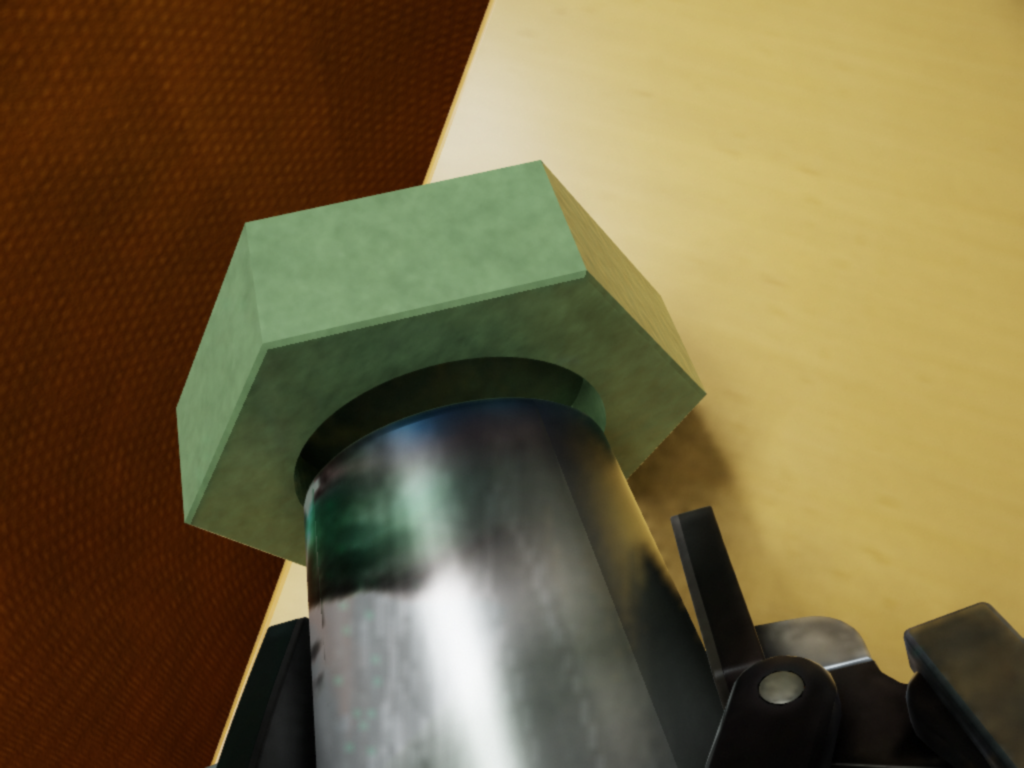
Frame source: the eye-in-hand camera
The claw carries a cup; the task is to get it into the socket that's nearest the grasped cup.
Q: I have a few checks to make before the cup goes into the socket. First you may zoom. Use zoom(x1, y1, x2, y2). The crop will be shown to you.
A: zoom(170, 188, 750, 768)
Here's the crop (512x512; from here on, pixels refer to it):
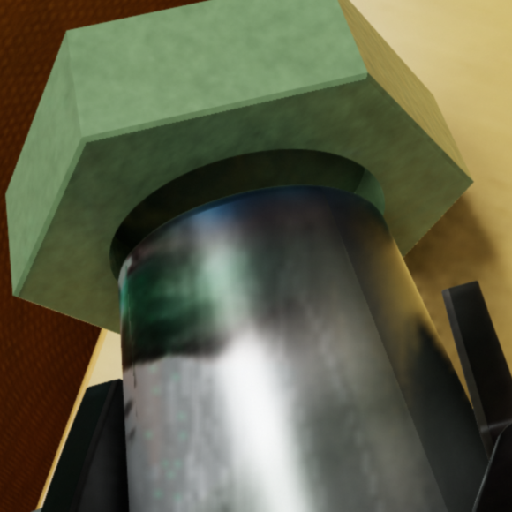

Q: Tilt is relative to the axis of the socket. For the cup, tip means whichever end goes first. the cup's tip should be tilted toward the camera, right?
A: no

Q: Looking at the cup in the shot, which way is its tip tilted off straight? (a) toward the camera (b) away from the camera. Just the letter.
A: a

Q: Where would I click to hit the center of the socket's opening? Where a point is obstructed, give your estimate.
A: (251, 239)

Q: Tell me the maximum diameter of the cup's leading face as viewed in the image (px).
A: 268

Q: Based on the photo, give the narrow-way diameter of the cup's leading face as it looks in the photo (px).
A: 114

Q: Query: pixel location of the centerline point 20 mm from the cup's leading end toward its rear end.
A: (276, 345)

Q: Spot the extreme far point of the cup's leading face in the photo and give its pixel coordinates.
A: (265, 298)

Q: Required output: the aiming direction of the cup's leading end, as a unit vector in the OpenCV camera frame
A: [-0.25, -0.84, 0.49]

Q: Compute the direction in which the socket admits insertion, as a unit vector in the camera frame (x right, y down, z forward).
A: [-0.25, -0.78, 0.57]

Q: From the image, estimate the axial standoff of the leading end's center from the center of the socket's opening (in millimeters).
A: 2.9

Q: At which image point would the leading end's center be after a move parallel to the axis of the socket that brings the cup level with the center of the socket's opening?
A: (249, 239)

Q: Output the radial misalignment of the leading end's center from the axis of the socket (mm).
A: 0.5
